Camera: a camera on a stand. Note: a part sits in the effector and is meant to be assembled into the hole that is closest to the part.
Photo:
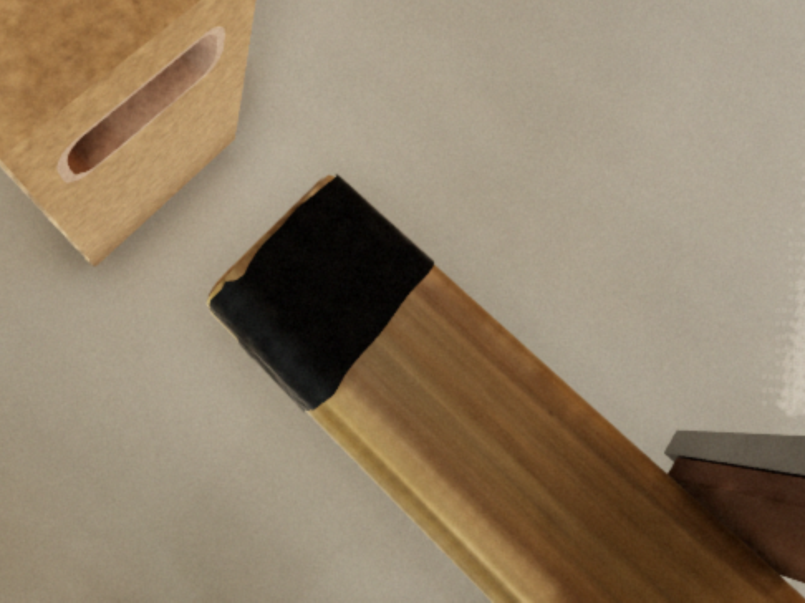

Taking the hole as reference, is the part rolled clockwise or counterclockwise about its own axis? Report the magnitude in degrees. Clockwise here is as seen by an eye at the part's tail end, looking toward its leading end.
10 deg clockwise
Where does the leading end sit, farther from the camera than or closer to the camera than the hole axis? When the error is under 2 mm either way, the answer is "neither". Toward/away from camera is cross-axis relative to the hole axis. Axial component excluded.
farther
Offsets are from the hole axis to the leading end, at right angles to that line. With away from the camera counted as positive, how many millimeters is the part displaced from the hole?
4.0 mm
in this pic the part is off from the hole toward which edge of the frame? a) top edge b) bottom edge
b
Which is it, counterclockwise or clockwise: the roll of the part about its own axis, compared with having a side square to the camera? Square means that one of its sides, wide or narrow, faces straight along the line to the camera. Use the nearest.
clockwise
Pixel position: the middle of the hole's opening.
x=147, y=104
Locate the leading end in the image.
x=268, y=233
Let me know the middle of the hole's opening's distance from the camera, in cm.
8.9 cm
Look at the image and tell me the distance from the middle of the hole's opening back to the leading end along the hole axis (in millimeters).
24.6
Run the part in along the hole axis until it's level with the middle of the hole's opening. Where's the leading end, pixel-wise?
x=149, y=116
